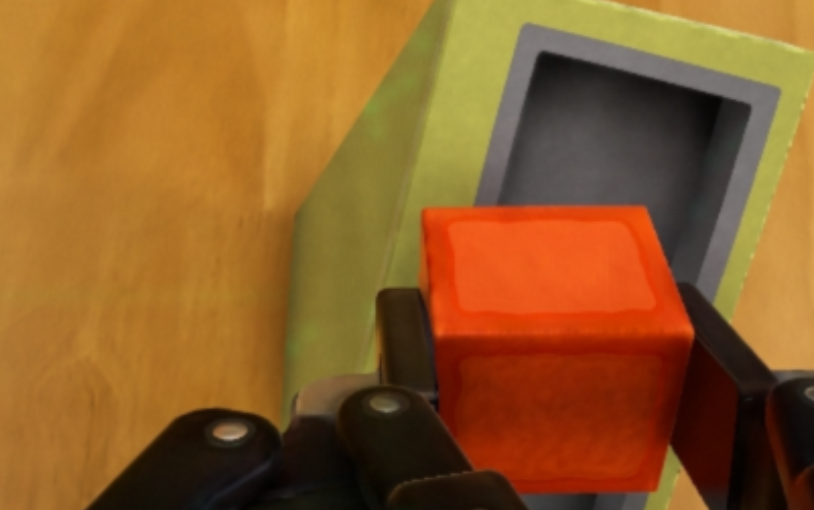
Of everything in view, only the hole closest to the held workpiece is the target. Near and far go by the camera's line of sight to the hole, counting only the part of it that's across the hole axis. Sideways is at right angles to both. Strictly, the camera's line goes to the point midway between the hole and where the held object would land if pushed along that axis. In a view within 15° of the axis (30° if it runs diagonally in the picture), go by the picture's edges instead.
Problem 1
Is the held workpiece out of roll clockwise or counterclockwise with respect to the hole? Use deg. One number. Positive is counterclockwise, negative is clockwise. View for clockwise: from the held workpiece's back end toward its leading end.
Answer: 13.1
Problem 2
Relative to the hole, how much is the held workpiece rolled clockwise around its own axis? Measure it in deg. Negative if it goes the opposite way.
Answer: -13.1
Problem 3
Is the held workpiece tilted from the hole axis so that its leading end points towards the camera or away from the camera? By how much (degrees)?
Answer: towards, 23.8 deg
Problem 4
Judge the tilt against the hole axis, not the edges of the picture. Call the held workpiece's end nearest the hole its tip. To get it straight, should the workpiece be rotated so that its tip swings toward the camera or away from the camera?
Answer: Away from the camera
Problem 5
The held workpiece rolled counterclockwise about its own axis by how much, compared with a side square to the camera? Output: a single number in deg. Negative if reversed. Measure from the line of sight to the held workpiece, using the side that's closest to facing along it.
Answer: -14.1
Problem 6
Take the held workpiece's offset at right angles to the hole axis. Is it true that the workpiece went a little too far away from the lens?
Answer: Yes
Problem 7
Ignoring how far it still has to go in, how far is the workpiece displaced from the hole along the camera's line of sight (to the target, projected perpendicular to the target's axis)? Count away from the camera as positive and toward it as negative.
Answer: +3 mm
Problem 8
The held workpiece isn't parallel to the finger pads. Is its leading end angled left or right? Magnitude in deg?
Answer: left, 0.4 deg
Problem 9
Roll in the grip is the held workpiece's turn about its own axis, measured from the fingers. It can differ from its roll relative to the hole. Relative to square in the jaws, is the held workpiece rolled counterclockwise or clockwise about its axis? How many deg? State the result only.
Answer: counterclockwise, 1.0 deg
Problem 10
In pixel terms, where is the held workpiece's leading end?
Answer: [523, 287]
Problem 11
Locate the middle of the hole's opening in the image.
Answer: [615, 181]
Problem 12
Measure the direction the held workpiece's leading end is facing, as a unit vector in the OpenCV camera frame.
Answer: [-0.02, -0.60, 0.80]
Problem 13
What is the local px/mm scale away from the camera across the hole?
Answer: 5.1
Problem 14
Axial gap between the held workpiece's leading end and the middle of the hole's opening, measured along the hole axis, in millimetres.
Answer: 22 mm
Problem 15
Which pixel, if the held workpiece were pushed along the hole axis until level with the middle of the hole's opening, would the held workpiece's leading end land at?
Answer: [512, 248]
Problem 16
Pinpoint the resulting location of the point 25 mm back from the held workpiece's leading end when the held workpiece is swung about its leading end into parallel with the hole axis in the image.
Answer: [540, 344]
